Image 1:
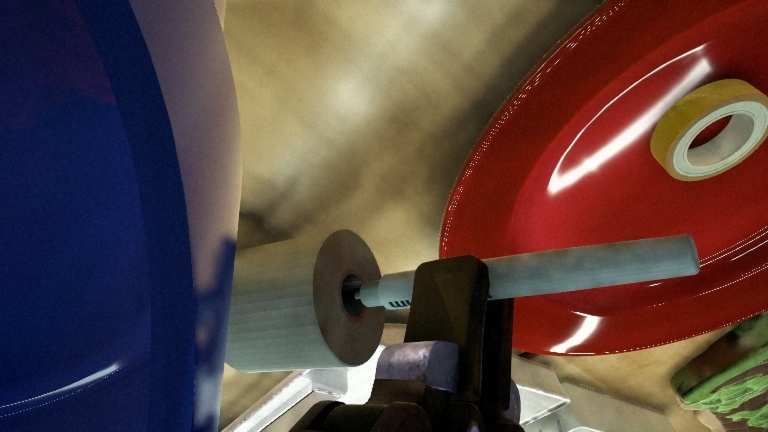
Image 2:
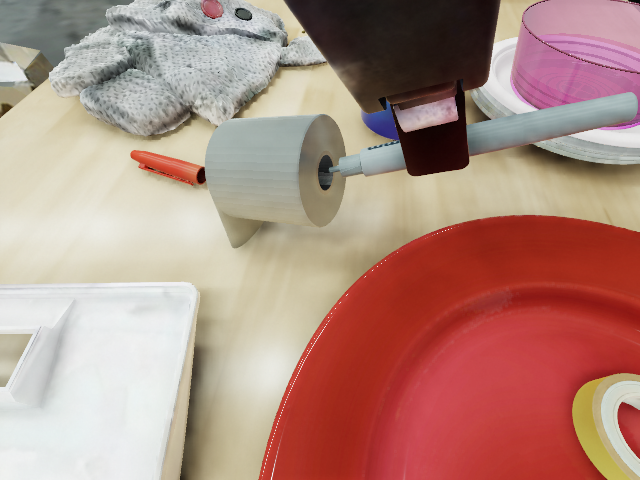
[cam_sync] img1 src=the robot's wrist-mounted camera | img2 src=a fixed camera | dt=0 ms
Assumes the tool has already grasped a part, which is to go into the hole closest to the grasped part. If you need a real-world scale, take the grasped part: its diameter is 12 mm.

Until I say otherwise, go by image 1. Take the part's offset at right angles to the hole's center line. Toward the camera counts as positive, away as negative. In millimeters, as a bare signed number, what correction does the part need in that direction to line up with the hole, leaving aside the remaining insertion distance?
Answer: -1.0
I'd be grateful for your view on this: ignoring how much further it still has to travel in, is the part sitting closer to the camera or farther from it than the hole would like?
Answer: closer
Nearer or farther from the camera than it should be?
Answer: nearer
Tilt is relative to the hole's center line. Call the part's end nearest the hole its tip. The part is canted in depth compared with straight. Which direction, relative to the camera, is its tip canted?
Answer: Away from the camera
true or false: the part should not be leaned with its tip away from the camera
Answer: true
